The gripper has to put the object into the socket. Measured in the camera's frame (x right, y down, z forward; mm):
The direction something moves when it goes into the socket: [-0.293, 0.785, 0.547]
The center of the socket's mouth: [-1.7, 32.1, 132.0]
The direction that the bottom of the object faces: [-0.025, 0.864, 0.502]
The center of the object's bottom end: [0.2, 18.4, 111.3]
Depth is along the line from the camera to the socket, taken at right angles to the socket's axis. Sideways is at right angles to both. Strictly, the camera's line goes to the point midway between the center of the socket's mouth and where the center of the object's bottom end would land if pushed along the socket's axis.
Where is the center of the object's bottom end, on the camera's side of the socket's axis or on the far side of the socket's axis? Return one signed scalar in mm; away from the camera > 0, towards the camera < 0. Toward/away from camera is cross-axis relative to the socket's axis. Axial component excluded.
-10.2
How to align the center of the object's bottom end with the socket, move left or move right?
Right
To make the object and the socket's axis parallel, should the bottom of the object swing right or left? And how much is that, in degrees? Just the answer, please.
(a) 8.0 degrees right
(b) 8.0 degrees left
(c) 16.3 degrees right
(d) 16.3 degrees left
d
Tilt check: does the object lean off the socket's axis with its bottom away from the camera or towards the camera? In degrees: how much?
Towards, 0.1 degrees
